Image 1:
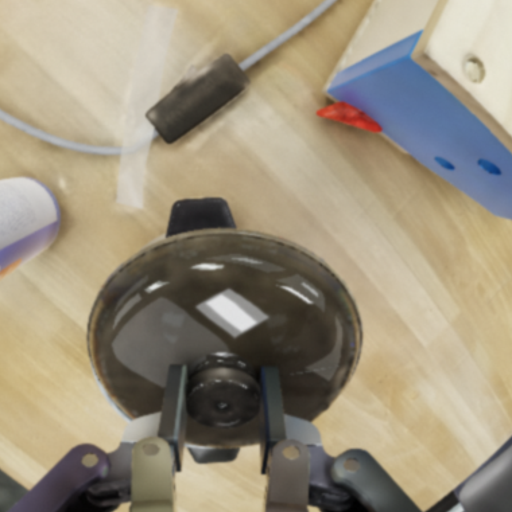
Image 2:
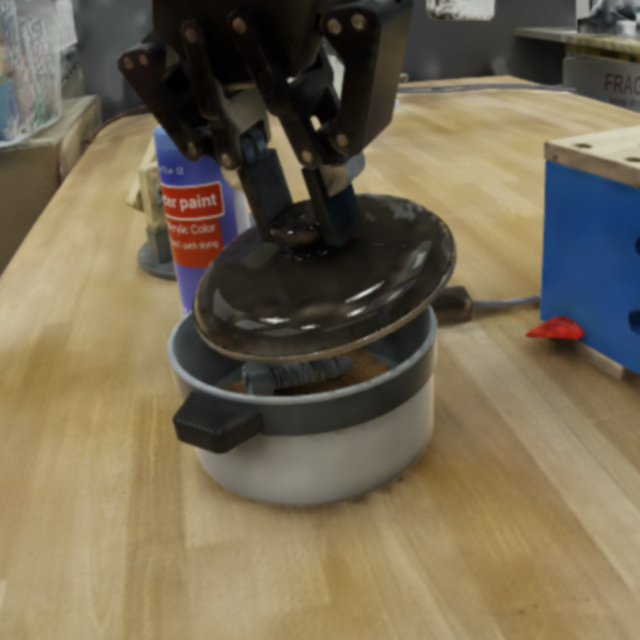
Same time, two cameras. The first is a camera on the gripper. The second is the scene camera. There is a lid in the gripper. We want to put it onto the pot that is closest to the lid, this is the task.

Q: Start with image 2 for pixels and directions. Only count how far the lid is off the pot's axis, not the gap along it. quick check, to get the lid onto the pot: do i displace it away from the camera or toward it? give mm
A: toward the camera, 6 mm

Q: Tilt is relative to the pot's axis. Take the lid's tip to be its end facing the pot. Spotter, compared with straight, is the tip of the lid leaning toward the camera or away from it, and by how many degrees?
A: Away from the camera, 7.3°

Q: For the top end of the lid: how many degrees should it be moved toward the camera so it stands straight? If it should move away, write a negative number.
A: -7.3°

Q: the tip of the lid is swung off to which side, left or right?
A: right

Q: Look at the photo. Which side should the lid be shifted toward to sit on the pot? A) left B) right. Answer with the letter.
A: A
